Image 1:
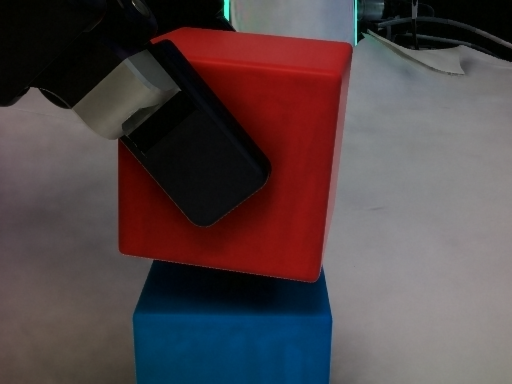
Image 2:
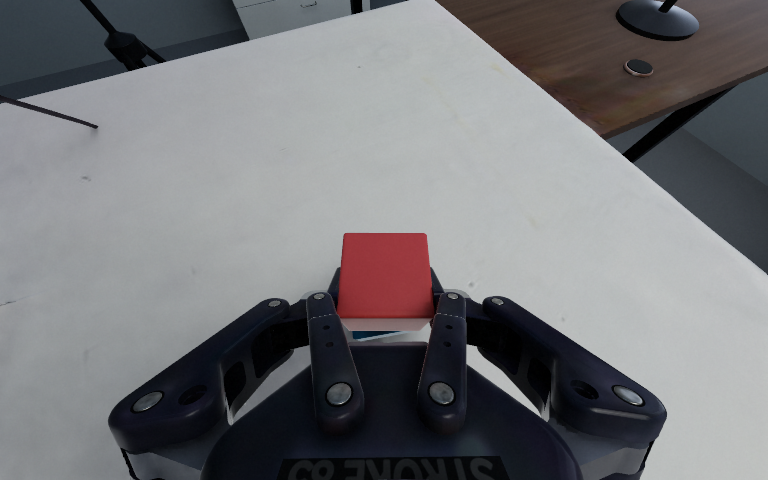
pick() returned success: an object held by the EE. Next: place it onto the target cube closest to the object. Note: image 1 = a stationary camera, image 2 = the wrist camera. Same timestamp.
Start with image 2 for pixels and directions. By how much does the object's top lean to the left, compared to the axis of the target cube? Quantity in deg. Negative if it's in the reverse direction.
-1
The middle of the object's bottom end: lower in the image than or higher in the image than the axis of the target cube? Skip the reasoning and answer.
Higher
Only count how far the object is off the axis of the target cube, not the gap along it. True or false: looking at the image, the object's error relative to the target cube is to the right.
True
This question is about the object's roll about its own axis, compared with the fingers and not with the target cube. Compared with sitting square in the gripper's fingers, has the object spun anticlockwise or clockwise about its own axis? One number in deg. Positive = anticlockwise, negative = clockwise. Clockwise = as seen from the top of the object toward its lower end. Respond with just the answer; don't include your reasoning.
0
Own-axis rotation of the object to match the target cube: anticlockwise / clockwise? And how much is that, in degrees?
Anticlockwise, 9°
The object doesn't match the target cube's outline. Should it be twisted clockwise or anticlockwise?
anticlockwise
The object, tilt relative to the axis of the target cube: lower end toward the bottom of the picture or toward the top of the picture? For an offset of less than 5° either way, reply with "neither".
neither
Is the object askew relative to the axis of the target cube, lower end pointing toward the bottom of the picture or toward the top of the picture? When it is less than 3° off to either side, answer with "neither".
Down
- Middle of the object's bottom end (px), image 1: (236, 230)
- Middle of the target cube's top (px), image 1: (236, 272)
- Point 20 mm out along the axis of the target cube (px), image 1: (235, 205)
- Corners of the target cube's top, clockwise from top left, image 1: (160, 236), (319, 238), (333, 317), (130, 314)
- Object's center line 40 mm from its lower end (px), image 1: (245, 84)
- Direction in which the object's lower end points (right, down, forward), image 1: [-0.07, 0.94, 0.35]
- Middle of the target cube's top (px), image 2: (380, 299)
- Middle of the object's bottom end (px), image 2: (384, 295)
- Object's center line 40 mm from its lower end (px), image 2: (385, 276)
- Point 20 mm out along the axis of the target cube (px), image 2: (380, 294)
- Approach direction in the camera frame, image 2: [0.01, 0.42, 0.91]
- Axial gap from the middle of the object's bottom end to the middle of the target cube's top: 14 mm
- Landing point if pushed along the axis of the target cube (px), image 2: (384, 298)
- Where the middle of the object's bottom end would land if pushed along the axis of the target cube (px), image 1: (236, 277)
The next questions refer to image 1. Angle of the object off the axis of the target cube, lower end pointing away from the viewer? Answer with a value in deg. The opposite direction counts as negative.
2
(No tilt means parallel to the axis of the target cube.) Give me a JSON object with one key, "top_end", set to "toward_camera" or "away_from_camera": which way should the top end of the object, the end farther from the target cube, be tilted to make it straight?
{"top_end": "away_from_camera"}
